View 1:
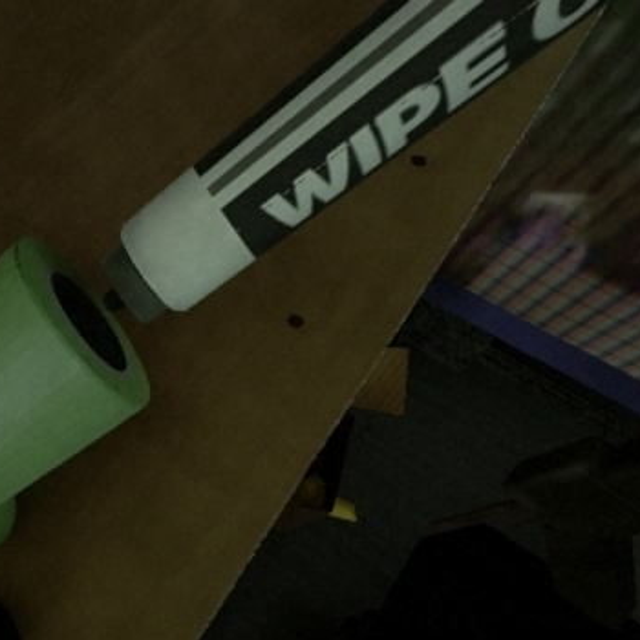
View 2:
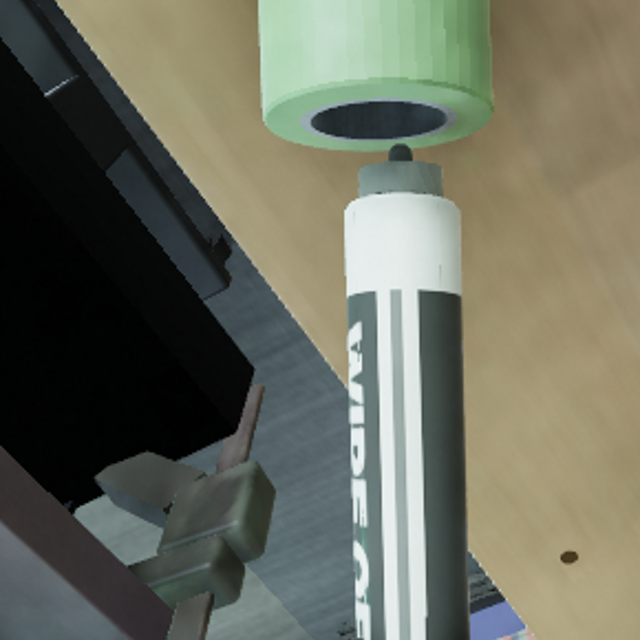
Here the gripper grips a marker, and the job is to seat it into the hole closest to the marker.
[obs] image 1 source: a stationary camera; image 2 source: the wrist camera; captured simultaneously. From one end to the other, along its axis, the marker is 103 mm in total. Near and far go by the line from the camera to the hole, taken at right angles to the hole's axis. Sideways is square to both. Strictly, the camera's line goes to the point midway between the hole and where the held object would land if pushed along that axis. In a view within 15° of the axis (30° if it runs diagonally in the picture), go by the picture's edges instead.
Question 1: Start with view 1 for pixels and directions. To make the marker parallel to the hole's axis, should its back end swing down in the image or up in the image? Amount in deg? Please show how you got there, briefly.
Leading end at (105, 307)
50 mm back along its center line: (394, 77)
If it were straight, that would be at (391, 75)
The difference has a component of 3.4 px down in the image
At about 7.71 px/mm, that's 3.4 / 7.71 = 0.4 mm
Its back end leans asin(0.4 / 50) = 0° that way
So: 0 degrees
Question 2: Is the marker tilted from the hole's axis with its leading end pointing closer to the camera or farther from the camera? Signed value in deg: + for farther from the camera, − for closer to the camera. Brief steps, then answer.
Leading end at (105, 307)
50 mm back along its center line: (394, 77)
If it were straight, that would be at (391, 75)
The difference has a component of 2.3 px closer to the camera
At about 3.7 px/mm, that's 2.3 / 3.7 = 0.6 mm
Its back end leans asin(0.6 / 50) = 1° that way, so its leading end points farther from the camera
So: 1
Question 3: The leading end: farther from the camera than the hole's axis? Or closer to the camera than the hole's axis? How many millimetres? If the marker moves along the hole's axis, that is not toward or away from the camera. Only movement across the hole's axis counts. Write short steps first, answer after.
View 1: leading end at (105, 307), hole at (90, 321)
View 2: leading end at (400, 143), hole at (379, 121)
Let g be the gap along the axis, d the offset away from view 1's camera, and s the offset downward in view 1
s ≈ -0.2 mm
In view 1 it looks 3.5 mm out along the axis: 0.97 g + 0.25 d = 3.5
In view 2 it looks 3.1 mm across the axis (right is positive): 0.58 d - 0.81 s = 3.1
Solving: g = 2.3 mm, d = 5.1 mm
So: farther, 5.1 mm
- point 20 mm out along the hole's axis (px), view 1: (190, 240)
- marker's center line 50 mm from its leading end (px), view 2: (408, 468)
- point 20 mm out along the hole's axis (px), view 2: (384, 254)
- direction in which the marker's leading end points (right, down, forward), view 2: [-0.02, -1.00, 0.03]
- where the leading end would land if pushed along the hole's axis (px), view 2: (399, 128)
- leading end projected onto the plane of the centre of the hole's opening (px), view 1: (95, 315)
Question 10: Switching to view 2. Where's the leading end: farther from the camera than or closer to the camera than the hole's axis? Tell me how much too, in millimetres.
farther, 4.0 mm
